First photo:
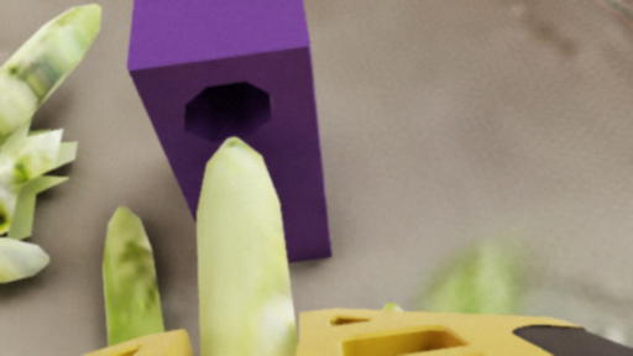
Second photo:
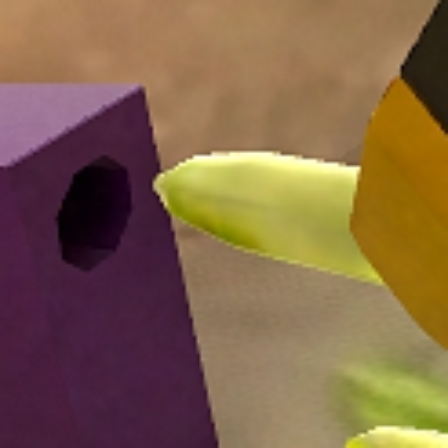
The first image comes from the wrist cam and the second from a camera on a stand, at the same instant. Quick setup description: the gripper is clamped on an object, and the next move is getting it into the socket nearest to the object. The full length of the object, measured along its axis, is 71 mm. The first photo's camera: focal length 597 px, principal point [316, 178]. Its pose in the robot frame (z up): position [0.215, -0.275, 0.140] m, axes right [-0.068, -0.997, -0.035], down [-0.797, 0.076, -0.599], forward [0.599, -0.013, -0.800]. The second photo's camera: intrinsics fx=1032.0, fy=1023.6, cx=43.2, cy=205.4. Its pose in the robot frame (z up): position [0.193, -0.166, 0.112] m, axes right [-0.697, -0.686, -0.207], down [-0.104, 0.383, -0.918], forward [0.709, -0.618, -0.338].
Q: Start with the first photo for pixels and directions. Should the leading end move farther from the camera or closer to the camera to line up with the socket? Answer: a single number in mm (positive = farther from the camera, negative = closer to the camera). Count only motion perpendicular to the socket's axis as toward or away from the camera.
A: 5.3

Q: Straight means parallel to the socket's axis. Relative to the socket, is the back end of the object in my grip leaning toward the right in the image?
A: Yes

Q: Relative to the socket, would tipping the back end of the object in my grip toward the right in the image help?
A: No

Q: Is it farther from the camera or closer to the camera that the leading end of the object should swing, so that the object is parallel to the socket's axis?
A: farther

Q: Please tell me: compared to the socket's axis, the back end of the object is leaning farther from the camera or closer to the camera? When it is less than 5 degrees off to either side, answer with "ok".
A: farther
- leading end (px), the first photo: [232, 139]
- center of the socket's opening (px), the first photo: [227, 113]
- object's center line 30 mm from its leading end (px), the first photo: [245, 314]
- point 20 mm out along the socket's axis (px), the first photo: [231, 201]
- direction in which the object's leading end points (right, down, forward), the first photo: [-0.13, -0.86, 0.50]
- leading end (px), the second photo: [157, 181]
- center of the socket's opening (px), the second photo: [96, 213]
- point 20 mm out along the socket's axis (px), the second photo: [214, 227]
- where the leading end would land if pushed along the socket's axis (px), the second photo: [94, 176]
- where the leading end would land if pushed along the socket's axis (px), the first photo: [230, 92]
